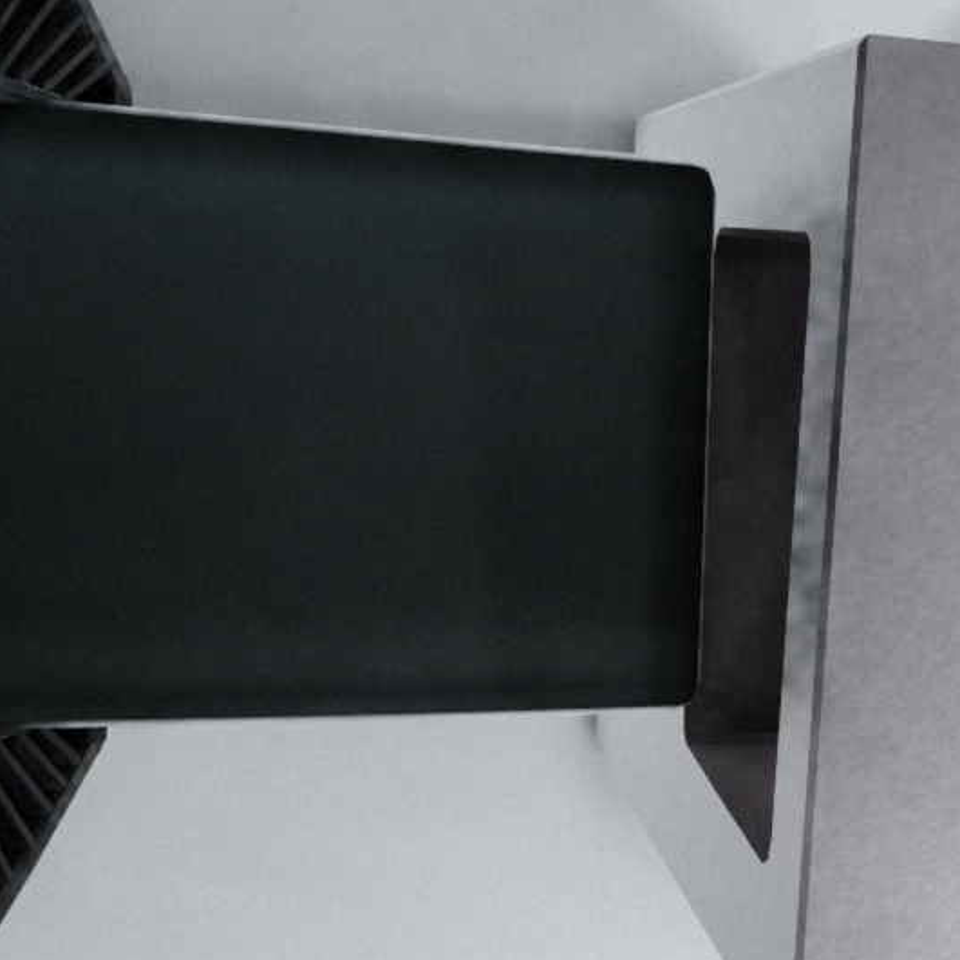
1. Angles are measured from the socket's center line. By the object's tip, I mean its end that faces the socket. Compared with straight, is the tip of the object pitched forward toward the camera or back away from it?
The tip is pitched back away from the camera.
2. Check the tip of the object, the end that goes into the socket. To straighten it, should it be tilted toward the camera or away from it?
Toward the camera
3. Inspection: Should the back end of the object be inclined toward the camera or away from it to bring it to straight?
The back end should be inclined 7° away from the camera.
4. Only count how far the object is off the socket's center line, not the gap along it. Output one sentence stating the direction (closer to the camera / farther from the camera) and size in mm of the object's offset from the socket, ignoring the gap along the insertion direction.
The object is 6 mm farther from the camera.
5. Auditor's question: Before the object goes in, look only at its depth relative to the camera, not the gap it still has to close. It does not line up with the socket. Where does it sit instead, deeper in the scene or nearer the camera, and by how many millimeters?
Deeper in the scene, 6 mm
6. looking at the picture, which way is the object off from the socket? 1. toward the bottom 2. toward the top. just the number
2
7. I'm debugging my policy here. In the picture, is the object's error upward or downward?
Upward
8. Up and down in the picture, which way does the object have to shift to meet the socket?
Down
